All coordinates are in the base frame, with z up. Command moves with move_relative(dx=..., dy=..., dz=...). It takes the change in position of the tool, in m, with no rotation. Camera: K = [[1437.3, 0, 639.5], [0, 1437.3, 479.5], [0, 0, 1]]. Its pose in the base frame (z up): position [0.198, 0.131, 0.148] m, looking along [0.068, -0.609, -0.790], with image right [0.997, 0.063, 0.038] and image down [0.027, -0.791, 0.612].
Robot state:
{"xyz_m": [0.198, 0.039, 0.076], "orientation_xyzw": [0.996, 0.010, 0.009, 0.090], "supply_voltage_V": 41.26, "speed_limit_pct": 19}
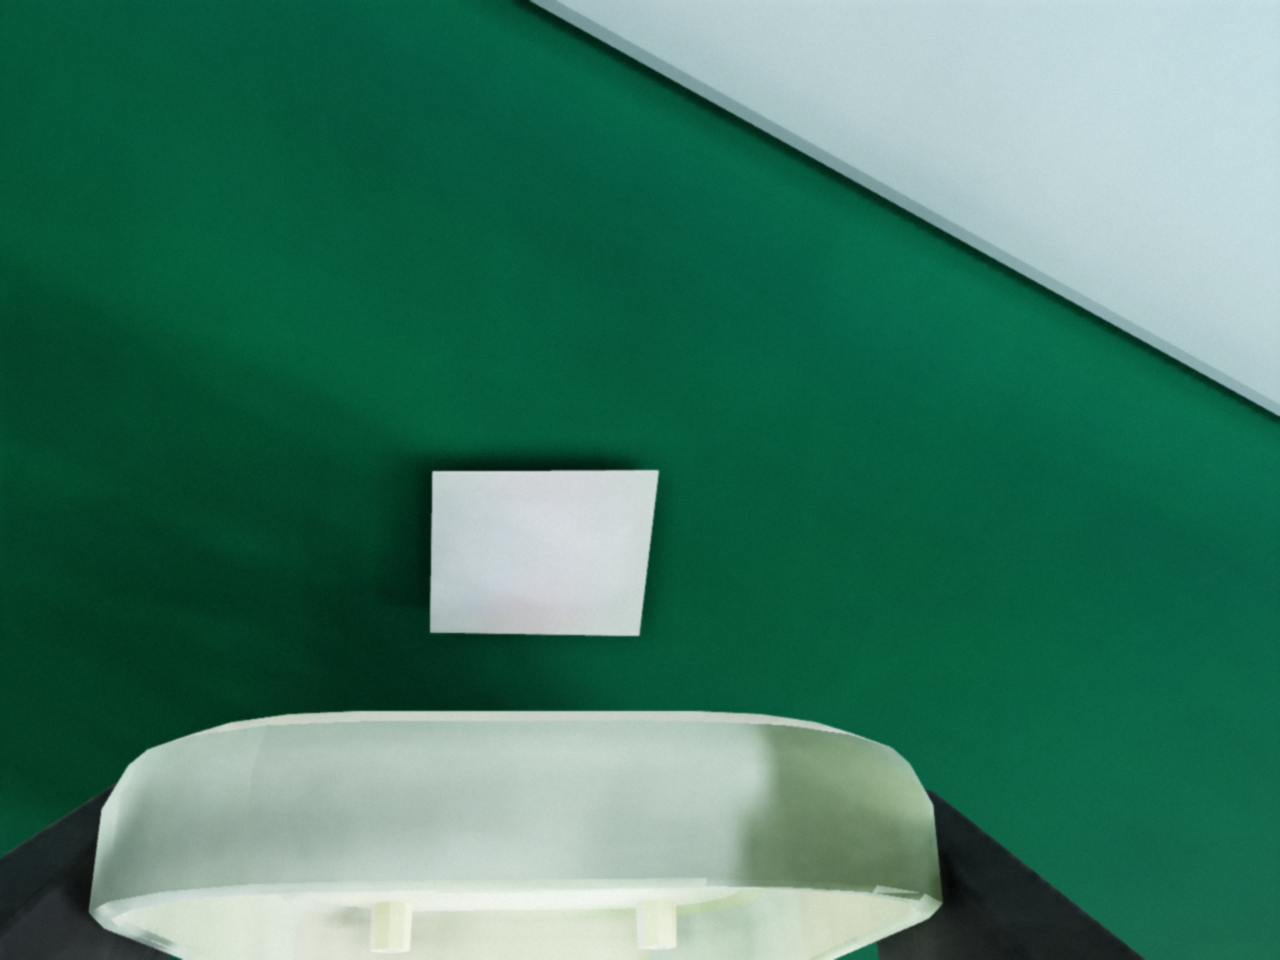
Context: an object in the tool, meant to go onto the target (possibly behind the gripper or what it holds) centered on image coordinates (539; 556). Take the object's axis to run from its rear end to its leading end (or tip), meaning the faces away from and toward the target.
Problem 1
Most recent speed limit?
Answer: 19%
